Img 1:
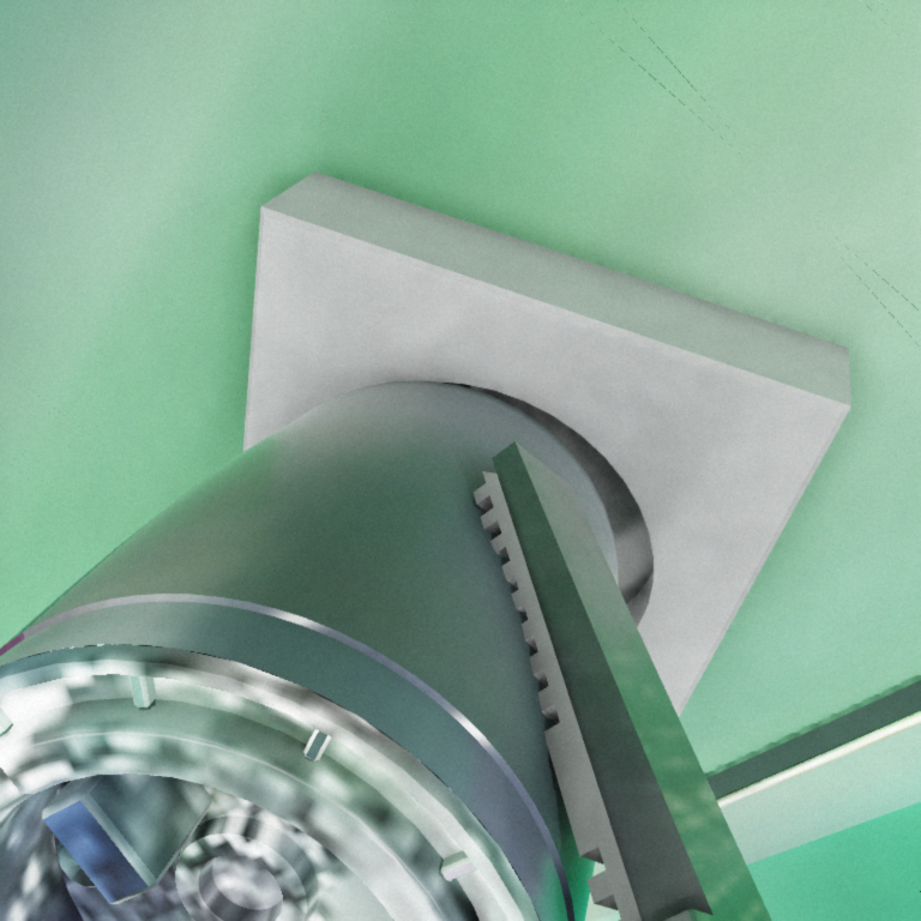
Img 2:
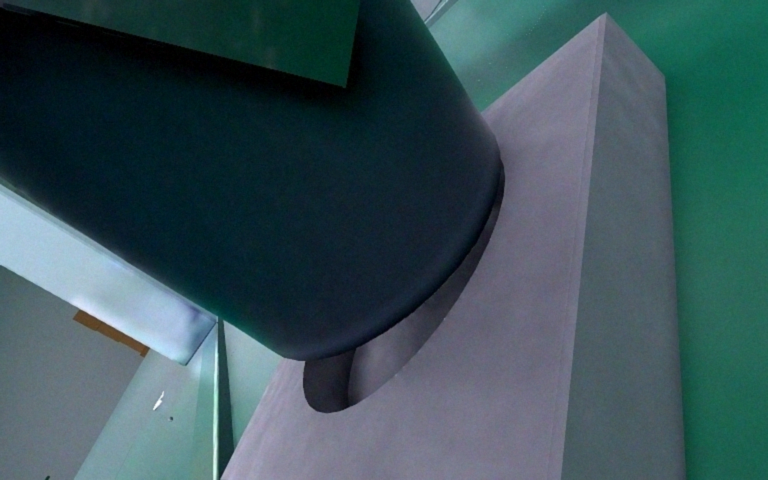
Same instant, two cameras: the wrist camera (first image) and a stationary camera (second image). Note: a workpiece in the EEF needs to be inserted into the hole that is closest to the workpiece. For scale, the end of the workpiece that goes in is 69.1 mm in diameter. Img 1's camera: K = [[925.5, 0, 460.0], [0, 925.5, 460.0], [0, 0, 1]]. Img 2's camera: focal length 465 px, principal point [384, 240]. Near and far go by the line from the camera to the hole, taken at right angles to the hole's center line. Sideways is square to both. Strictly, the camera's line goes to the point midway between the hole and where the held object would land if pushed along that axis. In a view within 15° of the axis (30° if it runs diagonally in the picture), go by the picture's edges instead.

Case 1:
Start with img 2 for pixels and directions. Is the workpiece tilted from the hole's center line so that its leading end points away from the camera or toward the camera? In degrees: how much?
15.2° away
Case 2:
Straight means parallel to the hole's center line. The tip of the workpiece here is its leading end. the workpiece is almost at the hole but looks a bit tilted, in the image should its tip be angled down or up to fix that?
its tip should be angled up.
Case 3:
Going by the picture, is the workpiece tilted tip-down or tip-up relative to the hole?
tip-down
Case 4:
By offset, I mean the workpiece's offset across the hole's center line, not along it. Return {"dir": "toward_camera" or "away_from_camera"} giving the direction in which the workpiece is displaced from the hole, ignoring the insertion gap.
{"dir": "away_from_camera"}
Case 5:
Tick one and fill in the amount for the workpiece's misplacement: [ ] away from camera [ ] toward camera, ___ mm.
Away from camera, 2 mm
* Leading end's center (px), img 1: [424, 564]
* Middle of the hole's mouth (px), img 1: [466, 547]
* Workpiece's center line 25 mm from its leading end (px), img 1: [387, 630]
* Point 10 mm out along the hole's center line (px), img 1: [449, 580]
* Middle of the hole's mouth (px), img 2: [391, 268]
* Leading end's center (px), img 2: [368, 227]
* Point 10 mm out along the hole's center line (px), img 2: [357, 244]
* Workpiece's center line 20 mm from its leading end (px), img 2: [309, 168]
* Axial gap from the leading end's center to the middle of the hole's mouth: 10 mm
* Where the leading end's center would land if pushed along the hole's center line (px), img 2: [400, 250]
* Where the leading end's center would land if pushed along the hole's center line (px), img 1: [442, 533]
